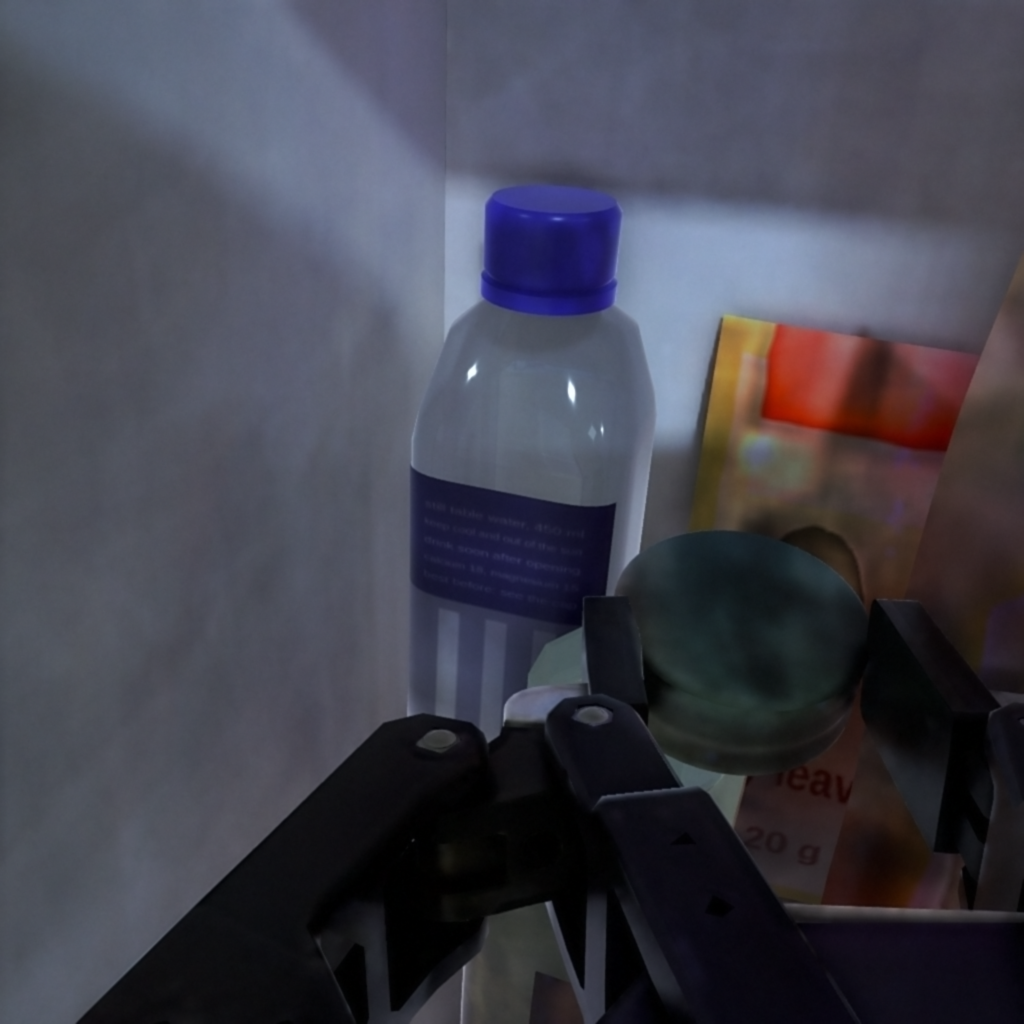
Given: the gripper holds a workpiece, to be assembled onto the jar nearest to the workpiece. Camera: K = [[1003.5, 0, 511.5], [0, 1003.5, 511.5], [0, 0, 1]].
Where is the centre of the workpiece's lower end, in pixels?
(725, 673)

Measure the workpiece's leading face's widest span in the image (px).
254 px

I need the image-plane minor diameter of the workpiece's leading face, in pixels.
181 px

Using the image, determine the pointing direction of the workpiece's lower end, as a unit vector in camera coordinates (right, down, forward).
[-0.03, 0.79, 0.62]

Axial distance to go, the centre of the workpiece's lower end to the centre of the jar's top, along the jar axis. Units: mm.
6.7 mm

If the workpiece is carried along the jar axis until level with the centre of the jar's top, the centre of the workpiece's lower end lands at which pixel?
(719, 702)

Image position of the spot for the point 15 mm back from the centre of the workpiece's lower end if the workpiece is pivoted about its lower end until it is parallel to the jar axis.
(737, 604)

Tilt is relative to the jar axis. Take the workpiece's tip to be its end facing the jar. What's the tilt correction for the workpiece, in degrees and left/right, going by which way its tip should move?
2° right

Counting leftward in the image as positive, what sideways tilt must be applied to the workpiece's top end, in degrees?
2°

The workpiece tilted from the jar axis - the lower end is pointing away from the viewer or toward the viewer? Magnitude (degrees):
Away, 9°

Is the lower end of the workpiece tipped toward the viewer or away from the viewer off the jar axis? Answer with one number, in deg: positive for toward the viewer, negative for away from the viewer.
-9

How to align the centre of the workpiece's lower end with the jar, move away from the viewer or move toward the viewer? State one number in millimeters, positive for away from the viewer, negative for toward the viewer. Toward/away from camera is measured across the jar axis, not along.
+0.6
